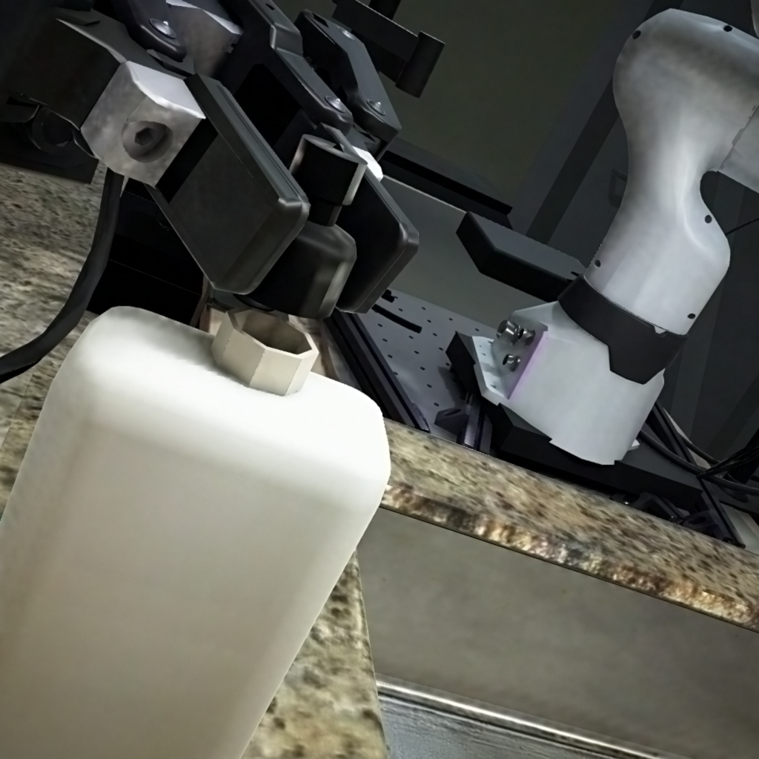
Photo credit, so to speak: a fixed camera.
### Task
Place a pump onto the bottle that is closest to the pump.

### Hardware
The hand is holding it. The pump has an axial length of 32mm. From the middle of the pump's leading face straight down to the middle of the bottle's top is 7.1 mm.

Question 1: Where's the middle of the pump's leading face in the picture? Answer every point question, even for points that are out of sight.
(276, 293)
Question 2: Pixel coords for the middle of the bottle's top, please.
(273, 331)
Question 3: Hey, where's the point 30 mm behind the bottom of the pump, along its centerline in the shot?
(335, 151)
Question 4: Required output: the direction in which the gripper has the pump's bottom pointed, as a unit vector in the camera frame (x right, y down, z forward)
[-0.41, 0.85, 0.35]
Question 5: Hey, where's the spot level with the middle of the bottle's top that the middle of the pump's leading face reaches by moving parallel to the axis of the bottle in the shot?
(262, 324)
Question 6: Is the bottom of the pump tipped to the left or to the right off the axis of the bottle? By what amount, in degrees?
Right, 1.4 deg
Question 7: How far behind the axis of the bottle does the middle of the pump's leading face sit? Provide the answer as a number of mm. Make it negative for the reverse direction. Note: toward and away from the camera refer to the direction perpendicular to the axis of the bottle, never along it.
+1.3
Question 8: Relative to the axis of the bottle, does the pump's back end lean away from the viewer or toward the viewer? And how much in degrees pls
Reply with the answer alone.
Away, 0.9 deg
